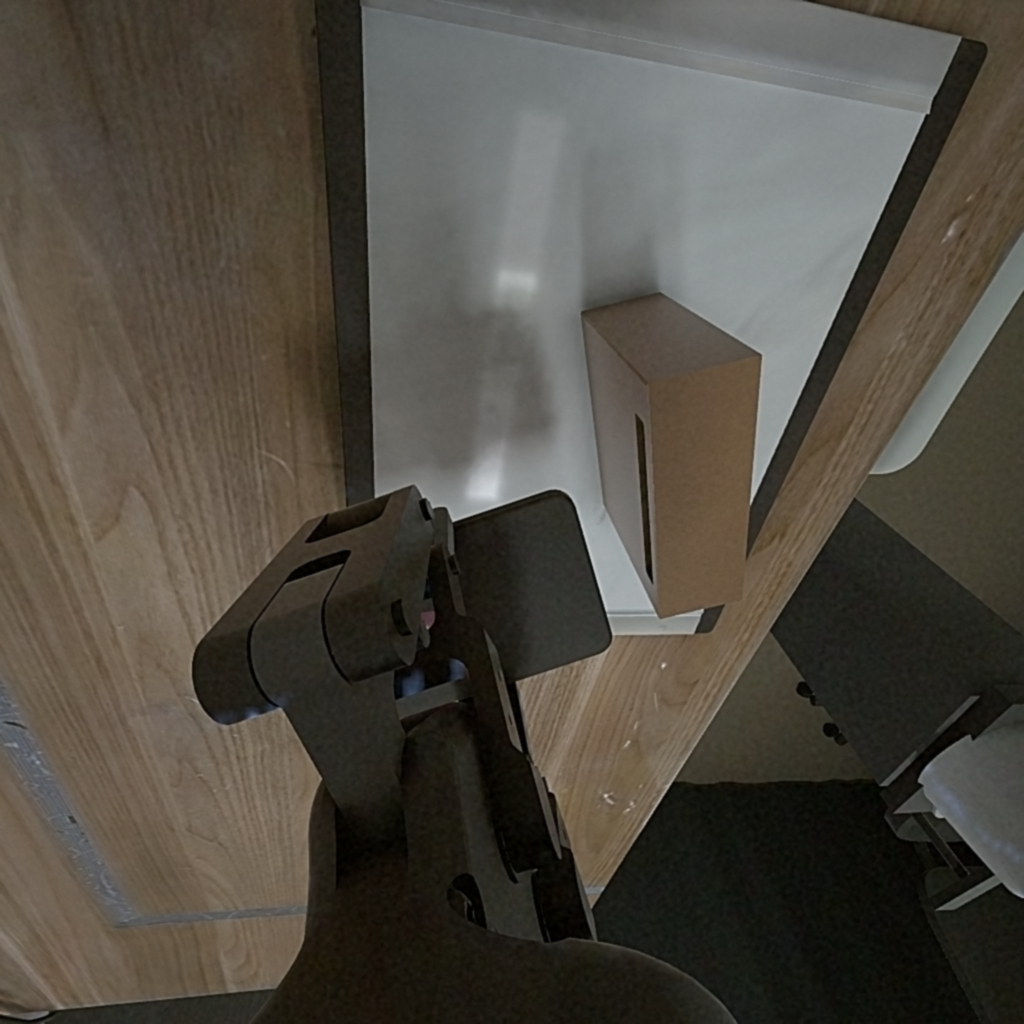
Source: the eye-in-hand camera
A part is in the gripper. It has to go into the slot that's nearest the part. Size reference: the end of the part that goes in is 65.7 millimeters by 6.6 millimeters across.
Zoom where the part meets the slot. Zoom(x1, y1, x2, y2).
zoom(390, 350, 770, 730)
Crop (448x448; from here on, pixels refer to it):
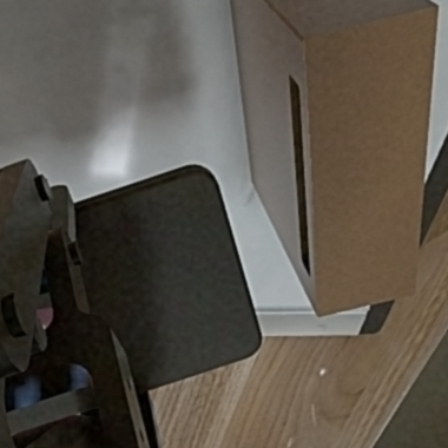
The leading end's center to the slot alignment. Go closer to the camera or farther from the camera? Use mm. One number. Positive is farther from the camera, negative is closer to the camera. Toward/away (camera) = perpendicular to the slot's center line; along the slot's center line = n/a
-5
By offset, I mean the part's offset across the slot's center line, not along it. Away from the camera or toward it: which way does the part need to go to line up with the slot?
toward
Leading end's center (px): [240, 259]
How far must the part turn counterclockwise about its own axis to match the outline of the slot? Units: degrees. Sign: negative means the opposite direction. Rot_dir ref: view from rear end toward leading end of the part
-12
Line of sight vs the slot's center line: 77°
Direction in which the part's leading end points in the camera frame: [0.95, -0.32, -0.02]
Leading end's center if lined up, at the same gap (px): [227, 202]
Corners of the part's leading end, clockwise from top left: [210, 164], [216, 173], [266, 345], [260, 333]
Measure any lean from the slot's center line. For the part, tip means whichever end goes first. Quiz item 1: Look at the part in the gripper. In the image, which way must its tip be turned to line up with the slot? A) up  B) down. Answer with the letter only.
B
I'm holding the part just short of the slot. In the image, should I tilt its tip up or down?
Down
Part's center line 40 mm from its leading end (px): [110, 303]
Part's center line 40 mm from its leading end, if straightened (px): [106, 291]
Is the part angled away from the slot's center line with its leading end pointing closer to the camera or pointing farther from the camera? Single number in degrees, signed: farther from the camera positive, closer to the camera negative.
-1
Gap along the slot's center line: 21 mm
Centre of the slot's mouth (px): [300, 185]
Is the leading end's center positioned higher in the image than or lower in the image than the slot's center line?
Lower
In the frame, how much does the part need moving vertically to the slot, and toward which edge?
17 mm, toward the top edge
